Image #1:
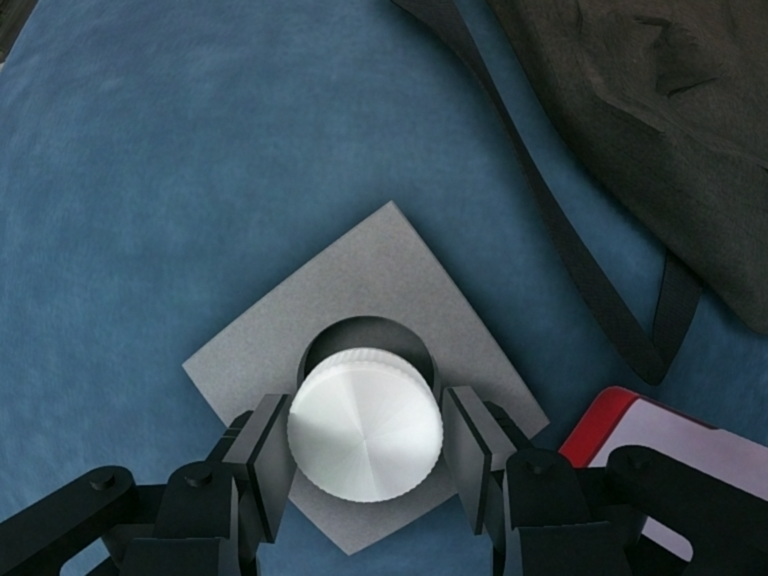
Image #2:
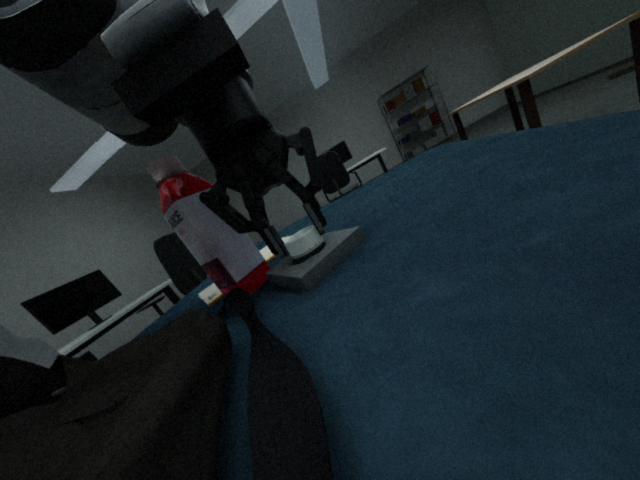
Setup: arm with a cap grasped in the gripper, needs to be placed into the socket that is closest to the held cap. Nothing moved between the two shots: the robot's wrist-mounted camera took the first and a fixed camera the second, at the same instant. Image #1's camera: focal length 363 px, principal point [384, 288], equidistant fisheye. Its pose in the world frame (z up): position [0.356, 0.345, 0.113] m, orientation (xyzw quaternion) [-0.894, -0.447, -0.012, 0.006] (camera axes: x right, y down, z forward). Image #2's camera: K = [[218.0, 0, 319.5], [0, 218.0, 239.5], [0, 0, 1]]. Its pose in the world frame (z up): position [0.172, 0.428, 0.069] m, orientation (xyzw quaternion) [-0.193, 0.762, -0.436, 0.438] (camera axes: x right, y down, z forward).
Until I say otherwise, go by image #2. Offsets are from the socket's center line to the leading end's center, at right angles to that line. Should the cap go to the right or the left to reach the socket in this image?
The left
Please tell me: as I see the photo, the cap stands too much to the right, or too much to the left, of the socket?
Too much to the right
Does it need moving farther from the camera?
No.
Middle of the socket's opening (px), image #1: [368, 388]
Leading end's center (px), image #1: [366, 414]
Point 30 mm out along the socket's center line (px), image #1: [366, 424]
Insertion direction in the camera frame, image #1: [-0.03, 0.00, 1.00]
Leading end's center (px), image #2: [308, 248]
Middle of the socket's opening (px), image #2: [308, 252]
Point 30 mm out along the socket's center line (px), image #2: [294, 229]
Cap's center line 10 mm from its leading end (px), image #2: [303, 241]
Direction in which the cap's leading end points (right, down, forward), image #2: [0.51, 0.83, 0.23]
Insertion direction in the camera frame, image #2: [0.50, 0.83, 0.24]
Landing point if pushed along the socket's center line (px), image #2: [309, 250]
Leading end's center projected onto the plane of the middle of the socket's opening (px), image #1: [366, 410]
